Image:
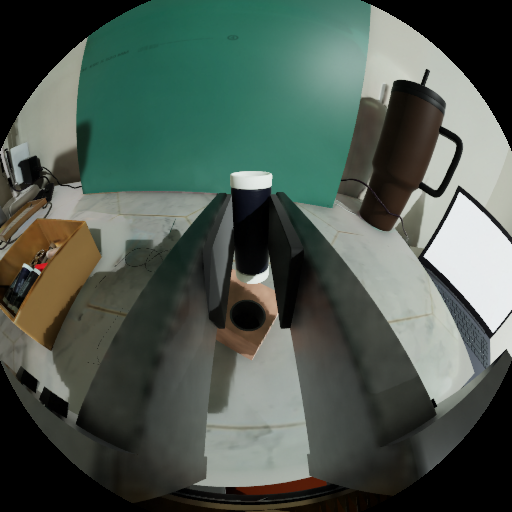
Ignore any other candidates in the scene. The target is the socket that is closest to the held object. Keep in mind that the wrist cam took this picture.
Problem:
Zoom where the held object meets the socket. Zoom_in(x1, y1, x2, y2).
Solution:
zoom_in(150, 110, 410, 370)
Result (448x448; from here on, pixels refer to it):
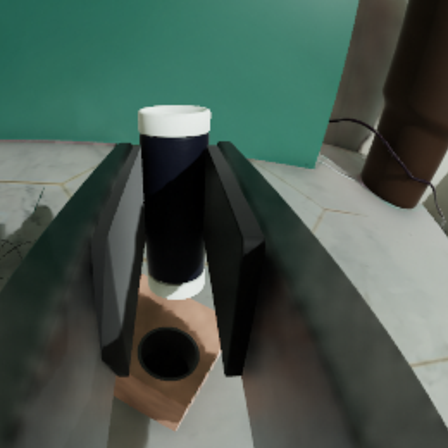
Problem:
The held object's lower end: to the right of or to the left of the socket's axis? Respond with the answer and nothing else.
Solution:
left
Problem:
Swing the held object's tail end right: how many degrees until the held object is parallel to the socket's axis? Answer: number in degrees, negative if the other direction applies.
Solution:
9
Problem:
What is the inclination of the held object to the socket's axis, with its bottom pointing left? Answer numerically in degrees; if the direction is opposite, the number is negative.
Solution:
-9
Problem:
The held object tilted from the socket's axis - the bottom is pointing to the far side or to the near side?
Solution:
near side
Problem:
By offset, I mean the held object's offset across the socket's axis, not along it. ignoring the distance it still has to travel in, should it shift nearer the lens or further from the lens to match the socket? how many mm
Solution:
nearer the lens, 13.7 mm
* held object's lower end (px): (176, 282)
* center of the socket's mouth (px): (168, 352)
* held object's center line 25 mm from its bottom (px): (175, 216)
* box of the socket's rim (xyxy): [141, 329, 196, 377]
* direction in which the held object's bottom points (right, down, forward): [0.00, 0.85, 0.53]
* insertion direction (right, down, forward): [-0.14, 0.71, 0.69]
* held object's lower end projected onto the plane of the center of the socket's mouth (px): (168, 322)
